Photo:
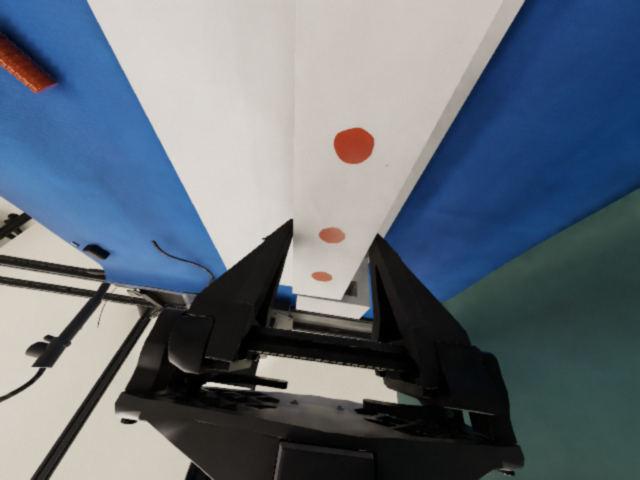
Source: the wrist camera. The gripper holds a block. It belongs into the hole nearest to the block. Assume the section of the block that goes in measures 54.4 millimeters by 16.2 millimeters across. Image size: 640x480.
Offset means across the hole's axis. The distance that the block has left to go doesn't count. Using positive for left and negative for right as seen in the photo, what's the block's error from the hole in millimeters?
+15 mm
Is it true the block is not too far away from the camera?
Yes
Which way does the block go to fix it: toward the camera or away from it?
Away from the camera, 14 mm.
